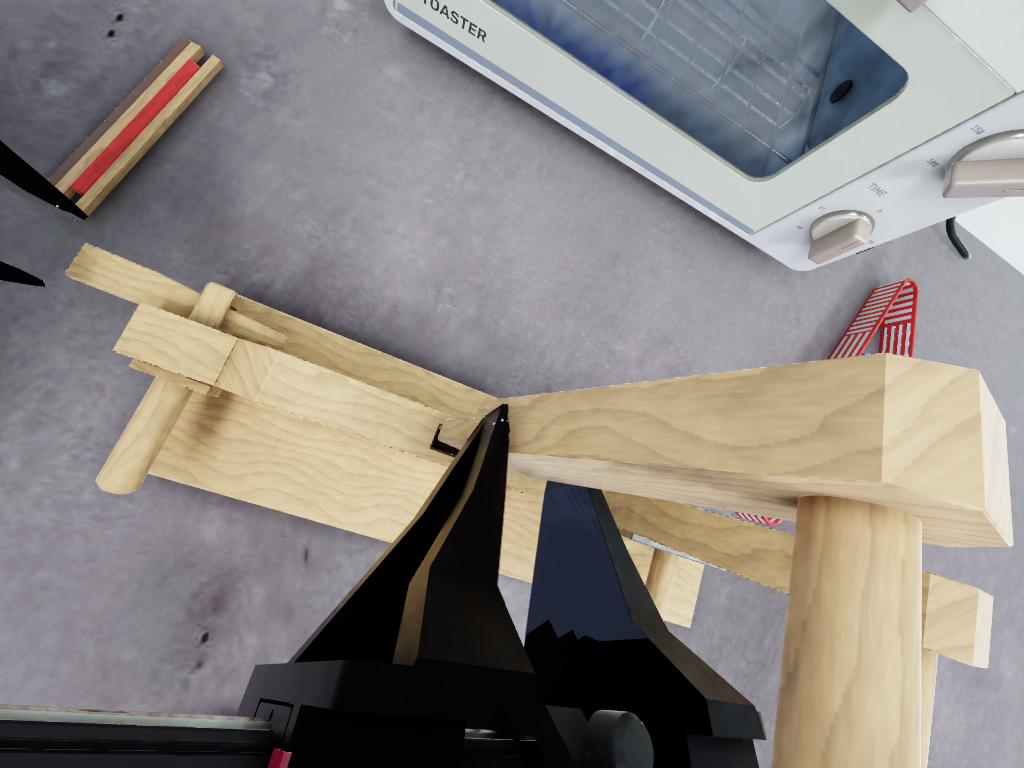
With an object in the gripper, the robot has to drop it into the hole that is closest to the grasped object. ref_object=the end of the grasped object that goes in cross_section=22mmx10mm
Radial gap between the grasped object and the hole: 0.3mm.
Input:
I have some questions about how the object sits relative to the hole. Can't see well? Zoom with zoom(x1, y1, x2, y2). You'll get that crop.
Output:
zoom(360, 350, 570, 560)
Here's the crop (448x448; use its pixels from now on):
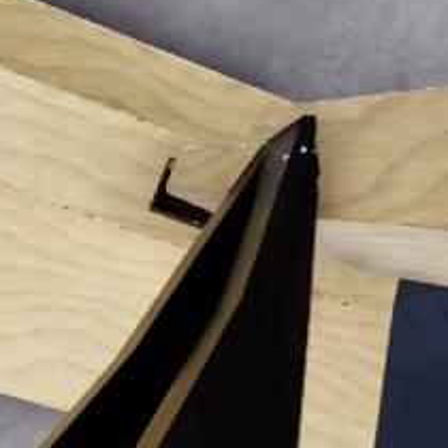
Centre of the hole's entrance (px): [212, 202]
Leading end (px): [216, 188]
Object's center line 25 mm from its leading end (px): [278, 190]
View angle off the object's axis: 26°
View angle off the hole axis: 10°
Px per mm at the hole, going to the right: 4.7
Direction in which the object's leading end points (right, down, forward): [-0.55, 0.09, 0.83]
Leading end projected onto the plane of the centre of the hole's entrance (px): [211, 187]
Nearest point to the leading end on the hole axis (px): [217, 203]
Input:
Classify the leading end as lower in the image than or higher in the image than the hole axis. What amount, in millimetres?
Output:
3.1 mm higher
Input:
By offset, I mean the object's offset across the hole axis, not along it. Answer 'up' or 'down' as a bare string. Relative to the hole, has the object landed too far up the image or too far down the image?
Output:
up
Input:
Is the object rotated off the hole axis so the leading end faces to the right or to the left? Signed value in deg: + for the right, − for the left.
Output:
-16
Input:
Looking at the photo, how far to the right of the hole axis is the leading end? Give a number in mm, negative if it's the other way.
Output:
-0.2
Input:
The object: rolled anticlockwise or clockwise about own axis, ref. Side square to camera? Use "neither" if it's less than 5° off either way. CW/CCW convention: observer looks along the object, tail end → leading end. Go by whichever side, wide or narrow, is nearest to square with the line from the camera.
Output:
Clockwise
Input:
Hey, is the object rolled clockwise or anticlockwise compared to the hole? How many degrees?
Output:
3° clockwise
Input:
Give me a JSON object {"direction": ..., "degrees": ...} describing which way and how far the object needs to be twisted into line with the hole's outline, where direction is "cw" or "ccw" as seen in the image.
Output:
{"direction": "ccw", "degrees": 3}
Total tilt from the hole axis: 16°
